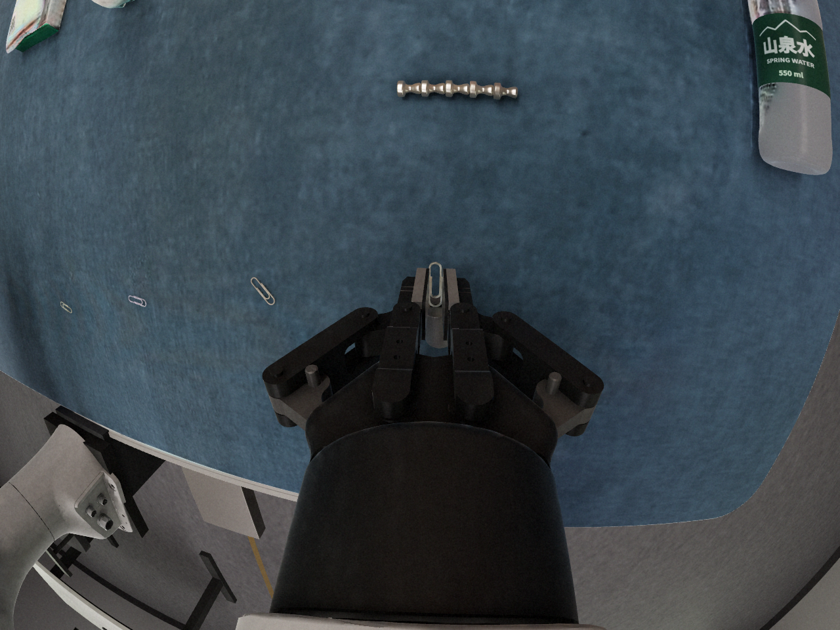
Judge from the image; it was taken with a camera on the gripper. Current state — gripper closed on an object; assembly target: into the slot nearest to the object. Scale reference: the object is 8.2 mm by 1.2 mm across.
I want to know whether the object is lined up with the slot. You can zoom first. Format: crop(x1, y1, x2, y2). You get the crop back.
crop(380, 240, 480, 340)
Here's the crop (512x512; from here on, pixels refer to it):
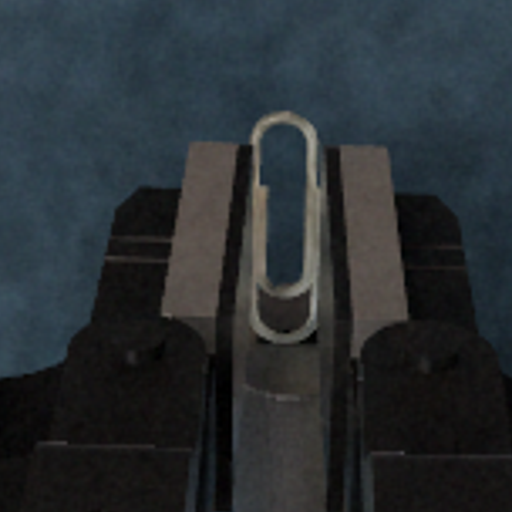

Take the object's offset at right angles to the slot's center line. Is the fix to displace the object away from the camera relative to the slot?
Yes

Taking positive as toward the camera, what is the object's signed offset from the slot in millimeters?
+1 mm

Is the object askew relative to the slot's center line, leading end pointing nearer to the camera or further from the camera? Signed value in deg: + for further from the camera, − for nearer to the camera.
-11

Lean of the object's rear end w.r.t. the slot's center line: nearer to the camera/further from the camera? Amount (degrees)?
Further, 11°
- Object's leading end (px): (283, 342)
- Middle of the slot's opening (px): (297, 337)
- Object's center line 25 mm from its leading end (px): (288, 142)

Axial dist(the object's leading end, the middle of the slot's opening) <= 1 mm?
Yes
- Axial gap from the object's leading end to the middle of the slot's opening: 1 mm
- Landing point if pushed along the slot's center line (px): (283, 347)
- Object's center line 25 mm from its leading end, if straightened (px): (269, 169)
